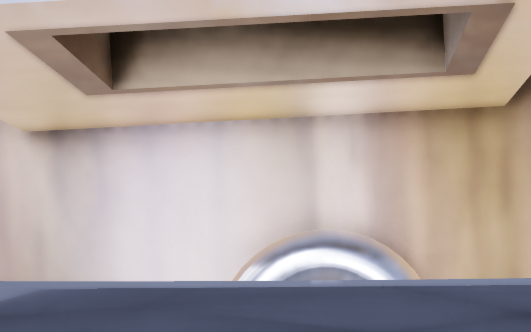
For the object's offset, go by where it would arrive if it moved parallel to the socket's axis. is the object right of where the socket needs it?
yes
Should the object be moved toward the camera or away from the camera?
toward the camera
